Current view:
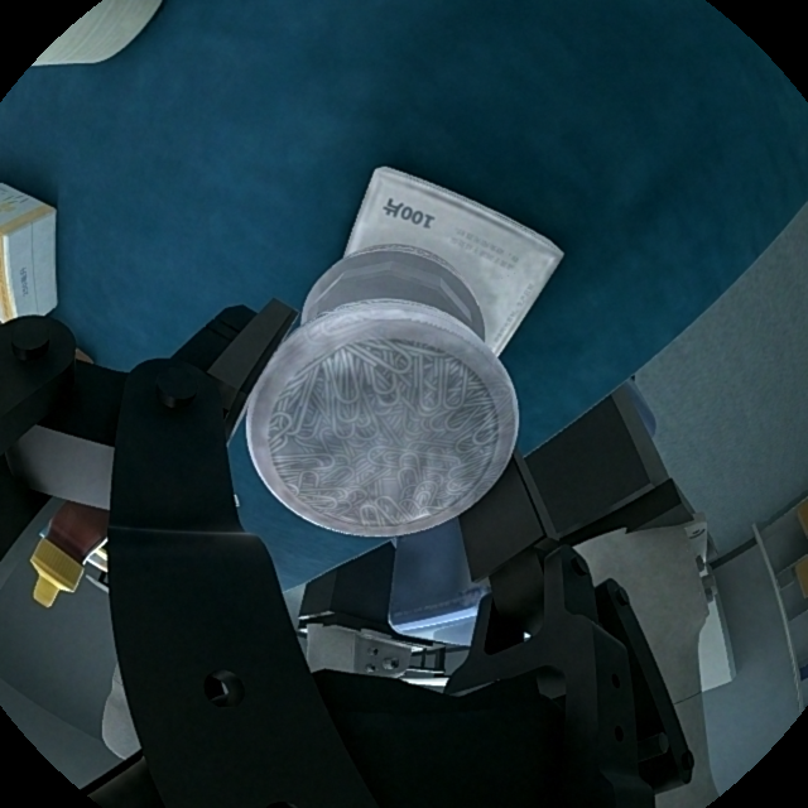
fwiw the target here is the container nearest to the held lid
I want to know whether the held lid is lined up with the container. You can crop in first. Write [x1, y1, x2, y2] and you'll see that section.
[120, 230, 530, 640]
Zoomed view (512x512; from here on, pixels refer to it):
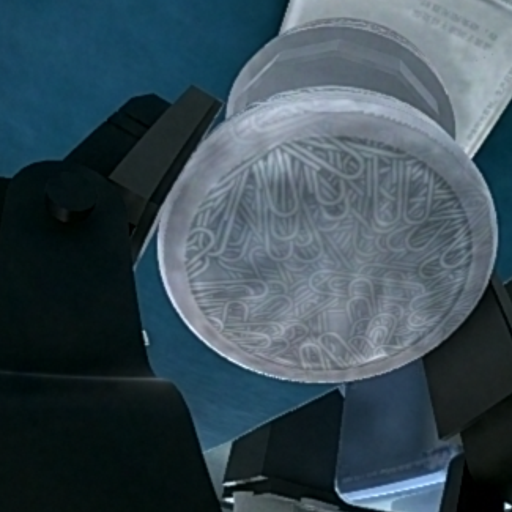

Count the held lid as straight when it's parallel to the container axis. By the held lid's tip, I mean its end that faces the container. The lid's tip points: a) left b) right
a

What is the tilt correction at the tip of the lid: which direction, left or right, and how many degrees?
Right, 9°

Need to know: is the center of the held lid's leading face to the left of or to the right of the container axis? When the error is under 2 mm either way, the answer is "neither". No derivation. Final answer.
right

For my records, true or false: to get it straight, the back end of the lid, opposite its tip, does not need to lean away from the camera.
False

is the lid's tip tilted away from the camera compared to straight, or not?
yes
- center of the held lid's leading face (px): (328, 245)
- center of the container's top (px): (333, 156)
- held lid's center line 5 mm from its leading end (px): (329, 260)

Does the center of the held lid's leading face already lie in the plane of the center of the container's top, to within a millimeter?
no
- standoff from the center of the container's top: 31.0 mm
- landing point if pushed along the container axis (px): (345, 157)
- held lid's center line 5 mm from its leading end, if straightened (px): (324, 264)
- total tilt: 16°
